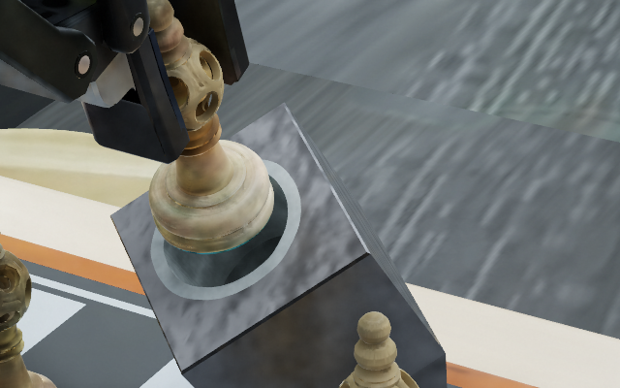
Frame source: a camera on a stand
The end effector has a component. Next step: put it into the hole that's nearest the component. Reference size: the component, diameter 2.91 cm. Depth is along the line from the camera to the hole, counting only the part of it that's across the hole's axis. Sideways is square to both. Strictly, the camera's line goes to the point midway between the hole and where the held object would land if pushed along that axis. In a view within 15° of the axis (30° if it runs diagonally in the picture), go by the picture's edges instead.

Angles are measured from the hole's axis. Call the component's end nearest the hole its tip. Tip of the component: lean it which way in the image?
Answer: Right
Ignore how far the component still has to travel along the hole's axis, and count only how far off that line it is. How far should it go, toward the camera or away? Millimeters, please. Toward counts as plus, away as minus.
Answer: +1 mm
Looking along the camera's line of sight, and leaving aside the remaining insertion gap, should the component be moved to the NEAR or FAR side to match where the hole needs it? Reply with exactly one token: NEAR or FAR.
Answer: NEAR
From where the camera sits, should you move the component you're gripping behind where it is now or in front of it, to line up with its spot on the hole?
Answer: In front
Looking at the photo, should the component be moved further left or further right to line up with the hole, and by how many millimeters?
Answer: Further left, 1 mm
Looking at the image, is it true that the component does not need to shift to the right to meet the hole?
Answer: Yes
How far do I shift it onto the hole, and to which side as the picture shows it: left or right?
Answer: 1 mm to the left
